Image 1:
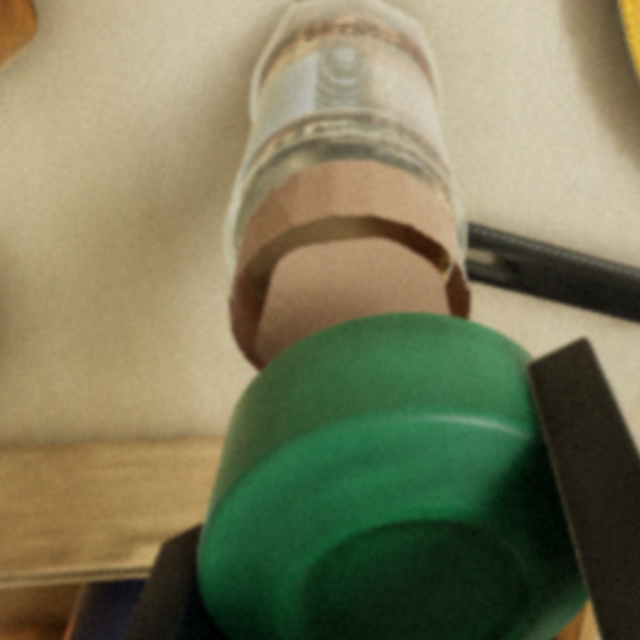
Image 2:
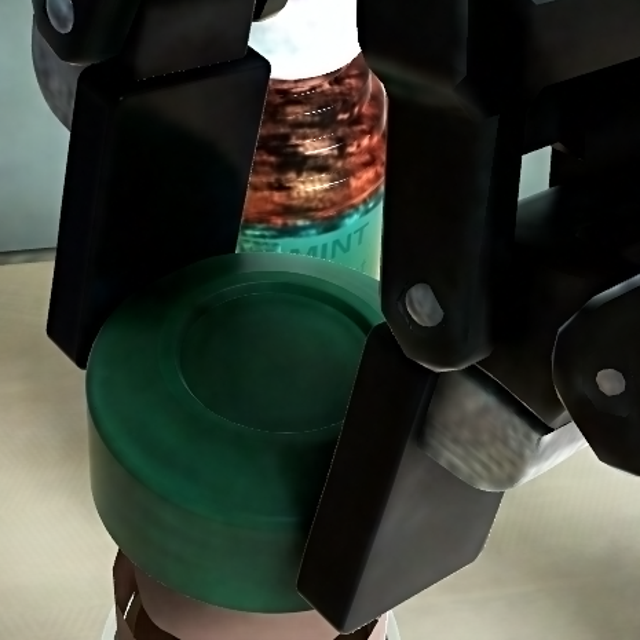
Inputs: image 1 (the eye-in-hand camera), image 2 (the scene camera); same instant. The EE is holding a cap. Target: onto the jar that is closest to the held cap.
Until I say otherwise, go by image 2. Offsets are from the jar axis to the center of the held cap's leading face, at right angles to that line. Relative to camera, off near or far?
Near
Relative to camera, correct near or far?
Far
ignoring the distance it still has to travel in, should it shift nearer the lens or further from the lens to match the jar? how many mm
further from the lens, 4.8 mm
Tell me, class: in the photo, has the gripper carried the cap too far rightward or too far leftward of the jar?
It has carried it too far rightward.
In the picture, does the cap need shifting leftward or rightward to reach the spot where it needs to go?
It needs shifting leftward.
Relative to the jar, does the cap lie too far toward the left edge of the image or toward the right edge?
It lies too far toward the right edge.
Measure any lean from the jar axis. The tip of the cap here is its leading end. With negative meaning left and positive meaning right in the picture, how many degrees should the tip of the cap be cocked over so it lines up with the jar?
4°
